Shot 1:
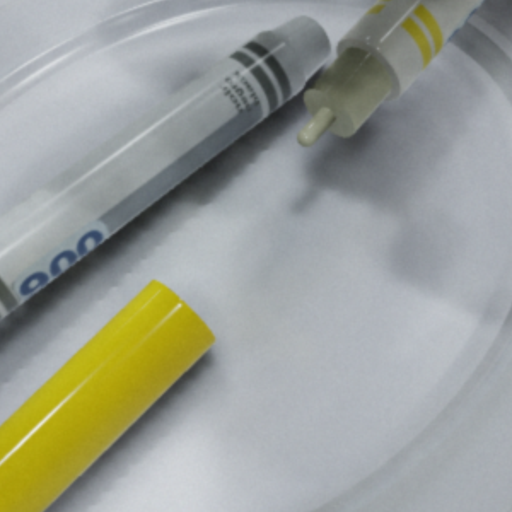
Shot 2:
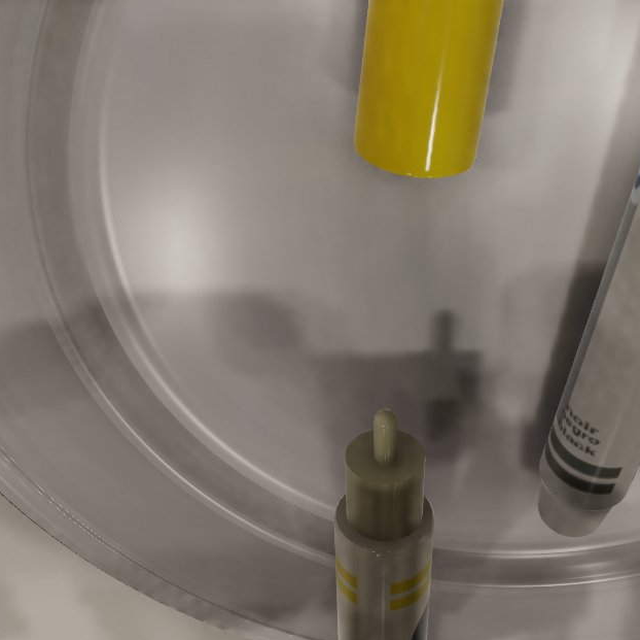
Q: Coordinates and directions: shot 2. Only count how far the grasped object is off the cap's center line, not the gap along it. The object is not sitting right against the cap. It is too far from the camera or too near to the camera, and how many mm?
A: Too near to the camera, by 9 mm.
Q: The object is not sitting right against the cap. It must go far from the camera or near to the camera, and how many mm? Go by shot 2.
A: Far from the camera, by 9 mm.
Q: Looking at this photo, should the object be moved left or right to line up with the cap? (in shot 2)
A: It should be moved left.
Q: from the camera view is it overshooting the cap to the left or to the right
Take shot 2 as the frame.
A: to the right
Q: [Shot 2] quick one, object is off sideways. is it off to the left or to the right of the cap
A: to the right
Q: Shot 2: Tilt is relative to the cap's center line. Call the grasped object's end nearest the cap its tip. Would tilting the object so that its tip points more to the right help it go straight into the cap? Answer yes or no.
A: yes
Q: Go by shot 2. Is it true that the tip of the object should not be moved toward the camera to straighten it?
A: Yes
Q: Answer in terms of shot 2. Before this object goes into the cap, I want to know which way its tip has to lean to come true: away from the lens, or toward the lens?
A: Away from the lens
